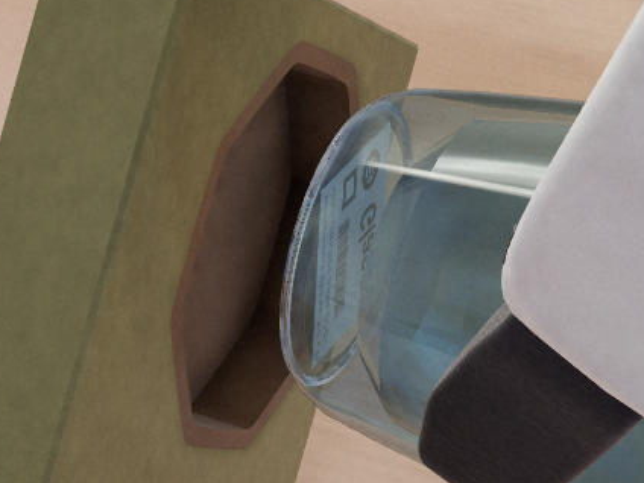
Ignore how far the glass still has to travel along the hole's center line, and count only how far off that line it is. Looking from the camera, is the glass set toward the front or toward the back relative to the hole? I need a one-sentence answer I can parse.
It is set toward the back.
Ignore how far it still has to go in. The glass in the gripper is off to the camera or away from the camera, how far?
Away from the camera, 21.6 mm.
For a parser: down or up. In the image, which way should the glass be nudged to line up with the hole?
down
